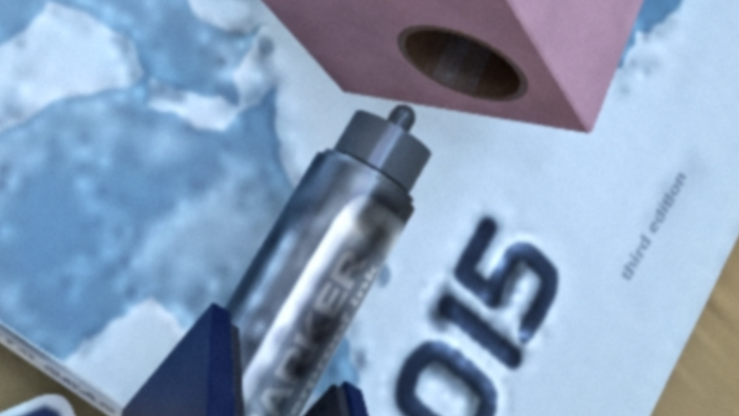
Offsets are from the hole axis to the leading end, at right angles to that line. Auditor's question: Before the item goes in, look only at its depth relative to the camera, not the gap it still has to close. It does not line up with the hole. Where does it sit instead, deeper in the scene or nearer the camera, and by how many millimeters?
Deeper in the scene, 8.5 mm
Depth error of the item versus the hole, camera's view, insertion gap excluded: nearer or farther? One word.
farther
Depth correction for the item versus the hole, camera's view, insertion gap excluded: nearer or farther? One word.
nearer
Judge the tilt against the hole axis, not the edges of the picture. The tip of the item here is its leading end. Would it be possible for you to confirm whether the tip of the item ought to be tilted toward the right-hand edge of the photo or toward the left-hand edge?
It ought to be tilted toward the left-hand edge.
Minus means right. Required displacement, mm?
-5.5 mm
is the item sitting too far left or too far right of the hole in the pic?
too far left
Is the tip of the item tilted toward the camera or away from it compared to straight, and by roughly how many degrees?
Toward the camera, 8°
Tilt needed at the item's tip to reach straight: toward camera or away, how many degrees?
Away, 8°
